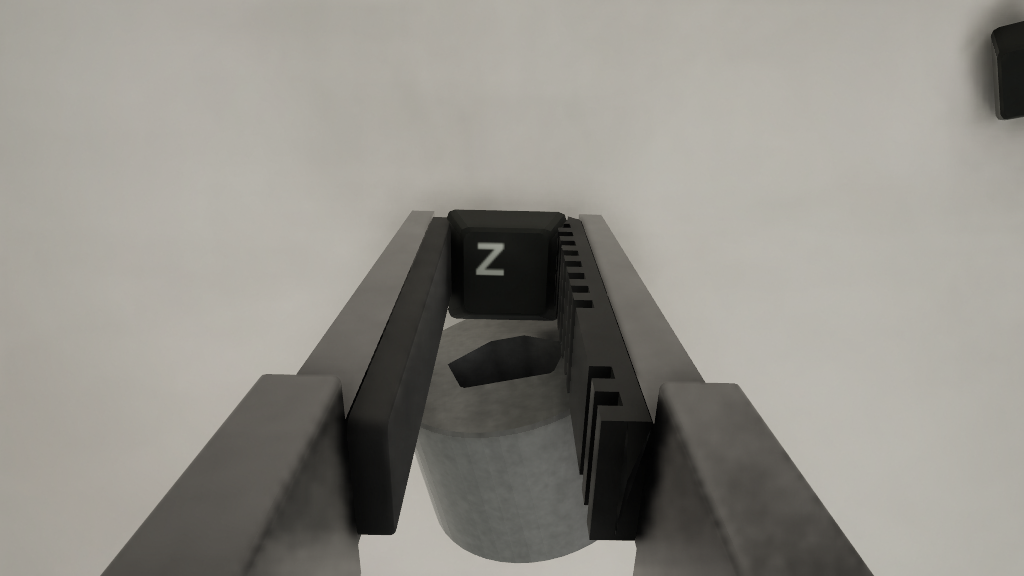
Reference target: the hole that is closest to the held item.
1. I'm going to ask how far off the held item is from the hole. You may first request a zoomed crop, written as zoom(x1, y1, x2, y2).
zoom(360, 140, 660, 440)
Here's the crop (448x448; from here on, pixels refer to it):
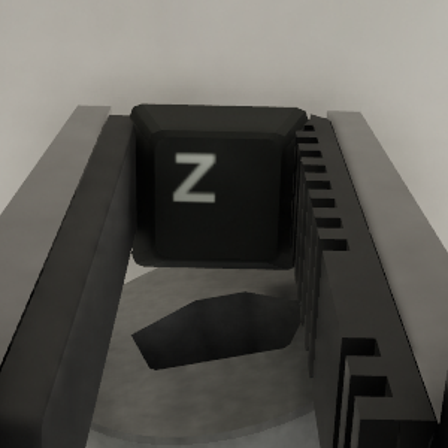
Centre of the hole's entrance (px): (219, 325)
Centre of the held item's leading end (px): (215, 273)
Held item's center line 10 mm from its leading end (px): (217, 187)
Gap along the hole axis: 0.28 cm
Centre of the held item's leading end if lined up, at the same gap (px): (214, 302)
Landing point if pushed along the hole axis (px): (220, 295)
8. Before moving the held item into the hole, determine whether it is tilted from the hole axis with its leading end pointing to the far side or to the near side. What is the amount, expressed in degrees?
1° to the near side
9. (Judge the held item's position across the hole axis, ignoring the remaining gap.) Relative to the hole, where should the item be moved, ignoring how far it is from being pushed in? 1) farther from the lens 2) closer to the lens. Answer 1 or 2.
2
